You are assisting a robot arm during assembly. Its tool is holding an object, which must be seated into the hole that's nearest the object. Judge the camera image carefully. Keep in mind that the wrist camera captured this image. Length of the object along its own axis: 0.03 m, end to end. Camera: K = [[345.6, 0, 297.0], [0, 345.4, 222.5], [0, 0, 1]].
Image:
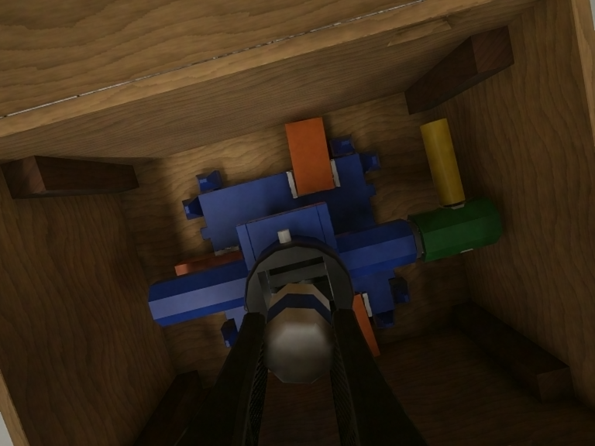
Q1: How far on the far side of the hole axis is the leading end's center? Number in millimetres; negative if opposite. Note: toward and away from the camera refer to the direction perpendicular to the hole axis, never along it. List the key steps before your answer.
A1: Leading end at (299, 307), hole at (299, 298)
Gap along the axis ≈ 9.0 mm
Pushed straight in, it lands at (299, 299)
Its miss has a component of 1.0 px to the far side
Scale that way ≈ 2.34 px/mm
Offset = 1.0 / 2.34 = 0.4 mm
Answer: 0.4
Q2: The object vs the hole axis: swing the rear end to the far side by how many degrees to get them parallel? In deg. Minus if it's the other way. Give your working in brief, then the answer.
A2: If it were straight, the object would be seen about 20° from end-on
It's seen about 29° from end-on
Its rear end leans 29 - 20 = 9° to the far side, so its leading end points to the near side
Answer: -9
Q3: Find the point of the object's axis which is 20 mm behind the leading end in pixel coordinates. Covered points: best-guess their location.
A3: (298, 338)
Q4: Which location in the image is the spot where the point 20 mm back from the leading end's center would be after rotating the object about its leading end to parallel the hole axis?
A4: (299, 329)
